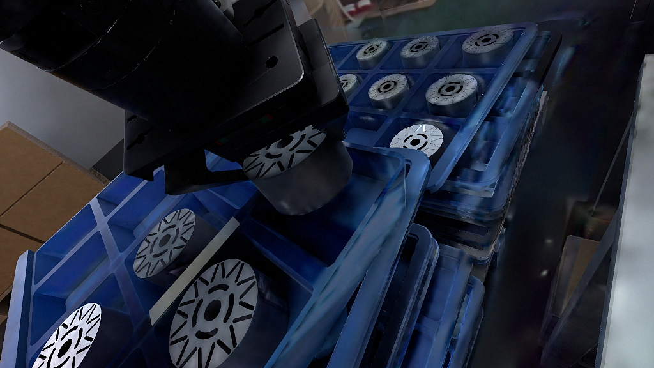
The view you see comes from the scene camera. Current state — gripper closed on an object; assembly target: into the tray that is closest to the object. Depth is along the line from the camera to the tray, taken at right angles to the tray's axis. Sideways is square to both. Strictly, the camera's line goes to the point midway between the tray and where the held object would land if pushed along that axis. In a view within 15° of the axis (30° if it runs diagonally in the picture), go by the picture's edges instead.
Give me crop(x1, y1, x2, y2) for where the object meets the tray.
crop(180, 78, 470, 368)
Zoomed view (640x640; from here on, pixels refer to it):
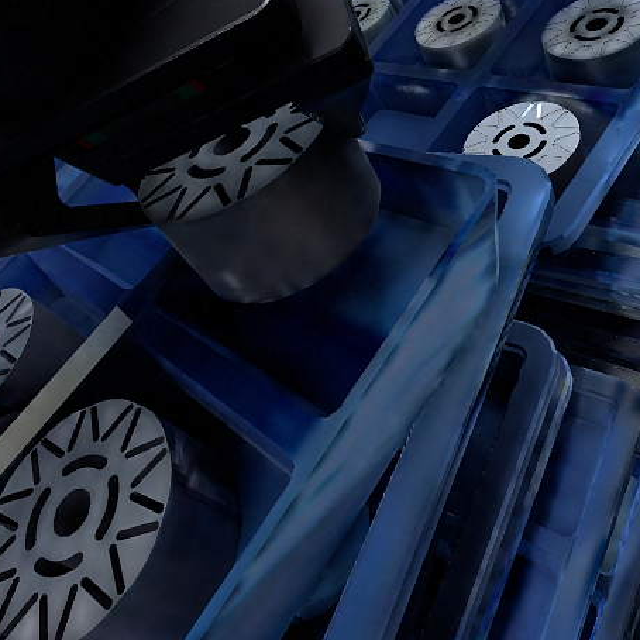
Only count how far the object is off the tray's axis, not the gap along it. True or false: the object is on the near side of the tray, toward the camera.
False
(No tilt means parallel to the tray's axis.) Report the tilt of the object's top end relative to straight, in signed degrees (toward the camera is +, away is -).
-6°
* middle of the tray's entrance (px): (304, 247)
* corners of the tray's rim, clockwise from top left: (289, 134), (494, 178), (327, 427), (146, 304)
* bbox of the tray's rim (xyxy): [146, 134, 494, 427]
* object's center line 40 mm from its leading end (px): (232, 142)
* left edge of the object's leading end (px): (207, 282)
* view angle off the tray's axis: 48°
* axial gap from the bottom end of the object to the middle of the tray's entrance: 10.2 mm
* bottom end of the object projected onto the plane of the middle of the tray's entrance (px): (301, 239)
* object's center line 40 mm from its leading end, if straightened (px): (232, 149)
